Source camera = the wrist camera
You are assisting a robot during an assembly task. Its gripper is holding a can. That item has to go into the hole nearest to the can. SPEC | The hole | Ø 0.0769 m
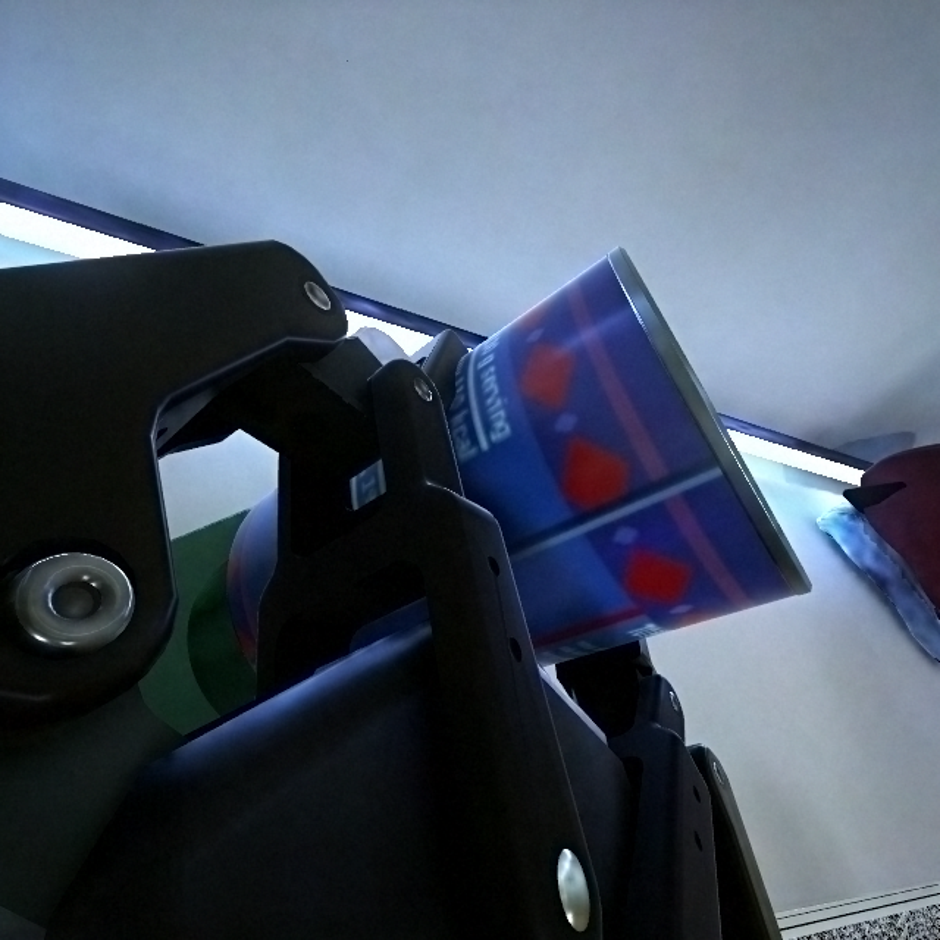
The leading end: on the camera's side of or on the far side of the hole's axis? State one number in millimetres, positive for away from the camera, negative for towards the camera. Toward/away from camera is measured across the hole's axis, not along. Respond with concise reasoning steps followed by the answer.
Leading end at x=341, y=590, hole at x=313, y=631
Gap along the axis ≈ 28.1 mm
Pushed straight in, it lands at x=304, y=636
Its miss has a component of 9.6 px towards the camera
Scale that way ≈ 2.61 px/mm
Offset = 9.6 / 2.61 = 3.7 mm
Answer: -3.7

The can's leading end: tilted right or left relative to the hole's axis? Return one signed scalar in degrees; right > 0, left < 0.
-18

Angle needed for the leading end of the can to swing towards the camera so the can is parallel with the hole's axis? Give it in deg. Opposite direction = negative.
3
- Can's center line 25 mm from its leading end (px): x=398, y=562
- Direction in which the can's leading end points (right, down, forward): [-0.78, 0.43, 0.45]
